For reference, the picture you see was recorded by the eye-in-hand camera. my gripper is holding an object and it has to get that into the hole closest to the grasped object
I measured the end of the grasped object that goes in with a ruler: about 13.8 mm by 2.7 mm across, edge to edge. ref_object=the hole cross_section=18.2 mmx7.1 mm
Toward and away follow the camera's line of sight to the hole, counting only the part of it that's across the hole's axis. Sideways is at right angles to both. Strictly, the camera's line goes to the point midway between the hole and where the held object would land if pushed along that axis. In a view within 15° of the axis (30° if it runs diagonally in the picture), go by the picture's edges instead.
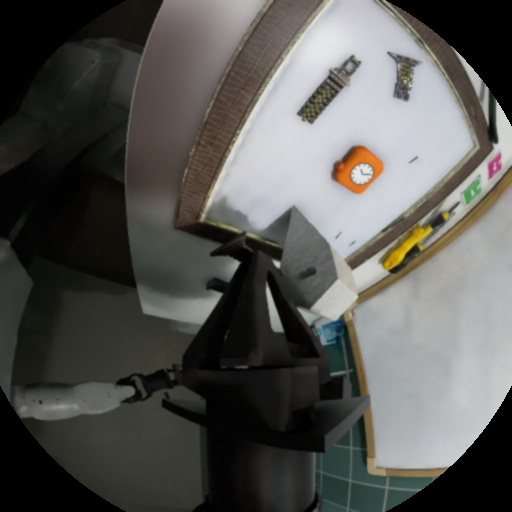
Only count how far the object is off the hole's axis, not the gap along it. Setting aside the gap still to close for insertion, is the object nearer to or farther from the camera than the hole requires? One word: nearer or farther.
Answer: farther
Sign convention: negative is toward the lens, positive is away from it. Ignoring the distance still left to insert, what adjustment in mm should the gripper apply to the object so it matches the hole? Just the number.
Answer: -18
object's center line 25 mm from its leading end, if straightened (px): [257, 264]
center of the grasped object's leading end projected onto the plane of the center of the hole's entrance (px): [281, 278]
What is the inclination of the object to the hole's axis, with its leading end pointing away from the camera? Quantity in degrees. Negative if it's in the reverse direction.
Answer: 1
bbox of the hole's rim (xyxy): [294, 265, 316, 282]
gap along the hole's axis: 3 mm
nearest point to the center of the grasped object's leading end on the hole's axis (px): [303, 272]
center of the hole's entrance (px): [305, 273]
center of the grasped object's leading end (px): [279, 276]
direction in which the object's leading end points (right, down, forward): [0.67, 0.43, 0.61]
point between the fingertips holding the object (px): [255, 260]
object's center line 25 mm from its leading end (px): [258, 263]
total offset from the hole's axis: 22 mm
